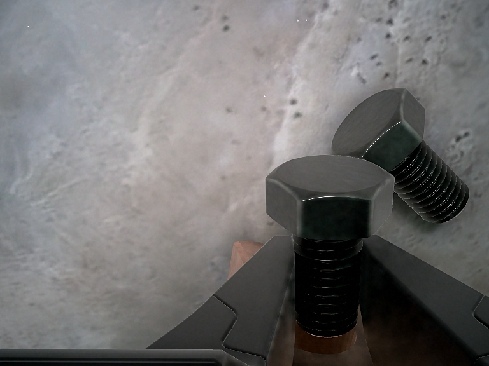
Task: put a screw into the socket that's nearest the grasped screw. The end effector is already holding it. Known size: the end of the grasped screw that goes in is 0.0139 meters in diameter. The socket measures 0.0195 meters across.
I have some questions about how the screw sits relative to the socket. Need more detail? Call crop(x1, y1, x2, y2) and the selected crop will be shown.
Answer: crop(200, 106, 460, 366)
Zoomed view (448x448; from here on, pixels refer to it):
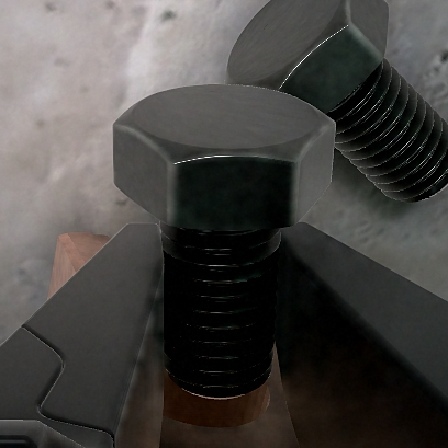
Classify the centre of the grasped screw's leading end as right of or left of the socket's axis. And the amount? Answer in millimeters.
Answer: 2.7 mm right
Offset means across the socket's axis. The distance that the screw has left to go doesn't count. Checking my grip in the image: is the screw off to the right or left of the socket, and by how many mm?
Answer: Right, 2.7 mm
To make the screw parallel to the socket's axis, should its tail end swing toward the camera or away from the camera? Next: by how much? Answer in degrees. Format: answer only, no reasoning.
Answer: 6° away
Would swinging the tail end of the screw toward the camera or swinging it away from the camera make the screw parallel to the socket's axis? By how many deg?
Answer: 6° away
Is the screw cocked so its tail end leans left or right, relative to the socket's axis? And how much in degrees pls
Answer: 10° left
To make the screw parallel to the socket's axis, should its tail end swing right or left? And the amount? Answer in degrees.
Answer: 10° right
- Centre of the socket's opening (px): (192, 376)
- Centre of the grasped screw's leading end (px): (217, 368)
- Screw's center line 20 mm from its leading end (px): (222, 225)
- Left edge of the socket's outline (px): (117, 354)
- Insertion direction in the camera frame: [-0.16, 0.93, 0.32]
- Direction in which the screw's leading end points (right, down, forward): [0.03, 0.93, 0.37]
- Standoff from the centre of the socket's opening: 1.9 mm
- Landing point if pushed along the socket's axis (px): (213, 381)
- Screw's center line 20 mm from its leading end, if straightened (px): (253, 223)
